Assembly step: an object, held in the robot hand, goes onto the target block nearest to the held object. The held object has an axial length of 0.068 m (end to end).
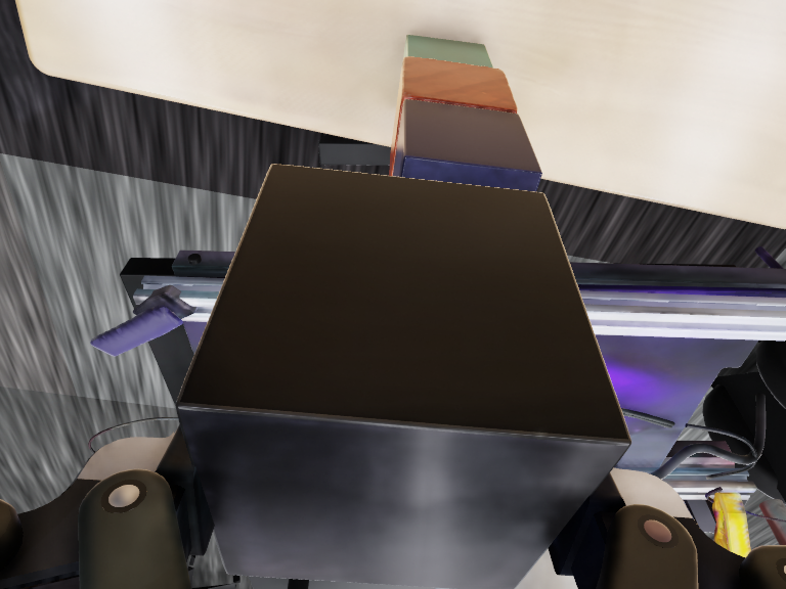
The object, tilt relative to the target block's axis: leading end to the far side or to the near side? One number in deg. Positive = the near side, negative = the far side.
1

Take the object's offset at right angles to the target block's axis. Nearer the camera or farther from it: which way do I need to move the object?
Farther from it.

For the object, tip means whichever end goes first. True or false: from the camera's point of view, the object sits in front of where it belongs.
True

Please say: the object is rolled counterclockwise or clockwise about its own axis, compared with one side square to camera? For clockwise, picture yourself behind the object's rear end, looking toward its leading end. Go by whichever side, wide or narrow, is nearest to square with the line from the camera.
Clockwise

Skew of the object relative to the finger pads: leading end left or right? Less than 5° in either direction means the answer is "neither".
neither

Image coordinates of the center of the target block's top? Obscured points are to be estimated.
(458, 224)

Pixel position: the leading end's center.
(394, 280)

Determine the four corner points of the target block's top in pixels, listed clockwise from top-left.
(400, 157), (543, 173), (507, 279), (386, 267)

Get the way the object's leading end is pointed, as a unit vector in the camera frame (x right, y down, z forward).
[0.02, -0.68, 0.73]

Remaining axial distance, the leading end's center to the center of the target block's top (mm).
53 mm

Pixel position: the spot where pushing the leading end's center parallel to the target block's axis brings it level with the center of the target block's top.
(396, 183)

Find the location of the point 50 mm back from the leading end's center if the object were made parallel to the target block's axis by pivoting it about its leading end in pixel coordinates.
(391, 436)
